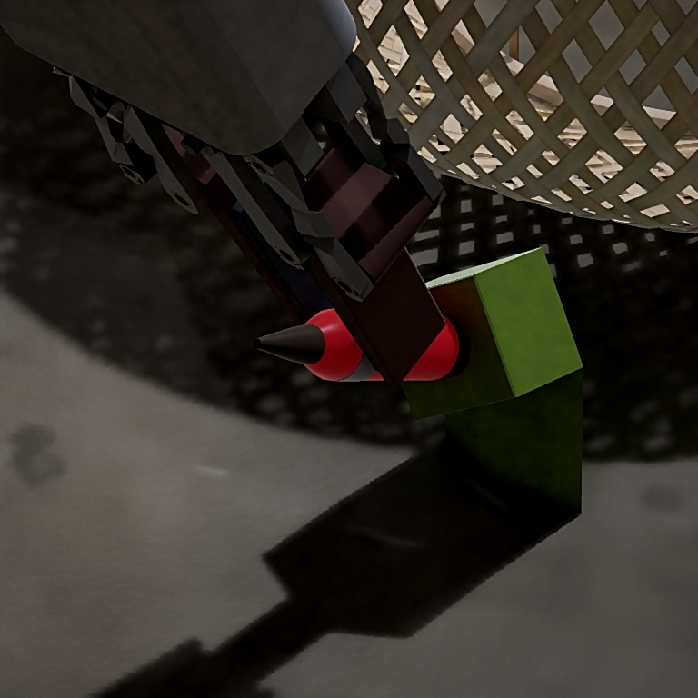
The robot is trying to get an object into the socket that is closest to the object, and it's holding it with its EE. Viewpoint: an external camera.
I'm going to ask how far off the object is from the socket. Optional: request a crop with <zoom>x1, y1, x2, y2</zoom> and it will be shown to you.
<zoom>220, 210, 530, 520</zoom>
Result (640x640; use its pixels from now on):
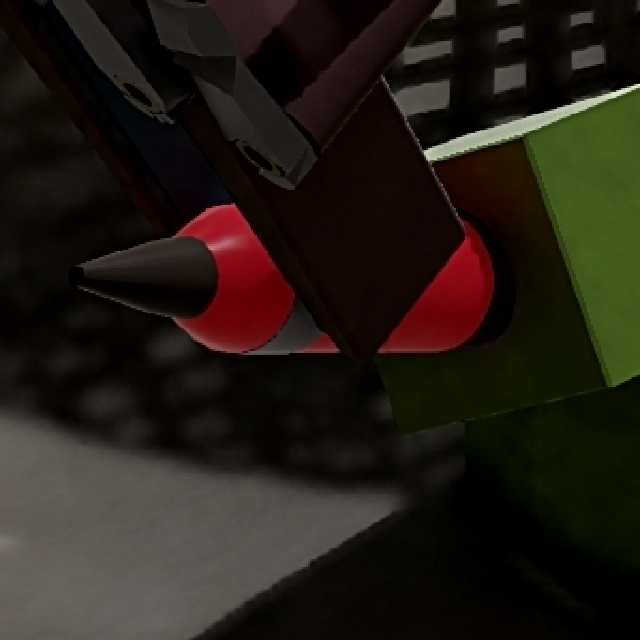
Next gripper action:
Swing the object's rear end 13.6° down in the image and 12.3° away from the camera, pivoting on its leading end. Move the object 0.6 mm away from the camera. Then guide it straight in.
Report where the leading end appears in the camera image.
(445, 281)
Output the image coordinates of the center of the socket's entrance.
(460, 276)
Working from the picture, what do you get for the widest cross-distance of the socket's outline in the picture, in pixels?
146 px
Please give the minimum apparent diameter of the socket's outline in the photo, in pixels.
102 px
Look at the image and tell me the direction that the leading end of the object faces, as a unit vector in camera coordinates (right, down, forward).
[0.61, 0.01, 0.79]
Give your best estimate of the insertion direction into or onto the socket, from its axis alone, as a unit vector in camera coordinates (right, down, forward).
[0.68, -0.28, 0.67]
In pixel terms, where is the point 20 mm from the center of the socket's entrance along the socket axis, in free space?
(353, 321)
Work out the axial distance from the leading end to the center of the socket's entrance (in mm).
3.4 mm
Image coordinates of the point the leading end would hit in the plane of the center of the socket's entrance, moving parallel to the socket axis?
(463, 273)
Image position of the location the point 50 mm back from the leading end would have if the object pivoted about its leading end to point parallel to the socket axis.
(167, 398)
